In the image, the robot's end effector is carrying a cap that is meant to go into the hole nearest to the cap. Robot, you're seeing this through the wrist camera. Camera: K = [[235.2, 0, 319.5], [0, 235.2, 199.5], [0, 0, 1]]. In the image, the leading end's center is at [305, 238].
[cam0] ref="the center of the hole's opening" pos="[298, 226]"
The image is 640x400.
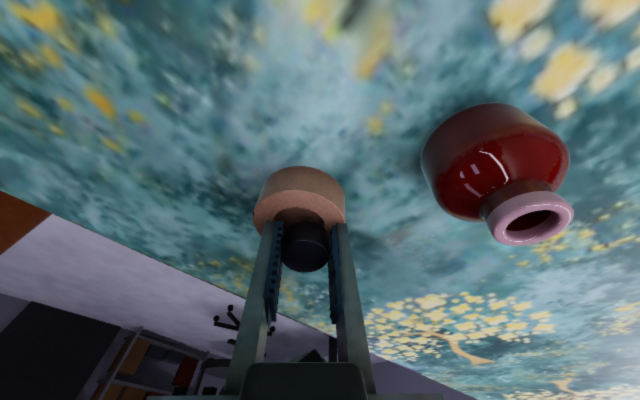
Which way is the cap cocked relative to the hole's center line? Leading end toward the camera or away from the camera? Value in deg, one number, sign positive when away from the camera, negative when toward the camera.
8
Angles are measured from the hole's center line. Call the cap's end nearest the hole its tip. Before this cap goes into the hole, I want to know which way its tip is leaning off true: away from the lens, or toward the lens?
Away from the lens
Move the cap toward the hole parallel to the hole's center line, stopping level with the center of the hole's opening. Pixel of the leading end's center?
[306, 234]
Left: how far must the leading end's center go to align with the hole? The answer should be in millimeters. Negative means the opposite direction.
4.7
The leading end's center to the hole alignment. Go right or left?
left
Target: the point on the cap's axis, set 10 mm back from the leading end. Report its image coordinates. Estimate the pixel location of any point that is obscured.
[305, 251]
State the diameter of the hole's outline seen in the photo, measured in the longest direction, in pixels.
53 px
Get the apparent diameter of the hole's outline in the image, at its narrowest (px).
35 px
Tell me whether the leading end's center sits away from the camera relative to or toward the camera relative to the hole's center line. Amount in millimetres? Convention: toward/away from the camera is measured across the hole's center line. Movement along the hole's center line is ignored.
away, 5.8 mm
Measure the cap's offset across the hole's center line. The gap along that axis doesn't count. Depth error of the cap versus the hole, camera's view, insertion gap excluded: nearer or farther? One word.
farther
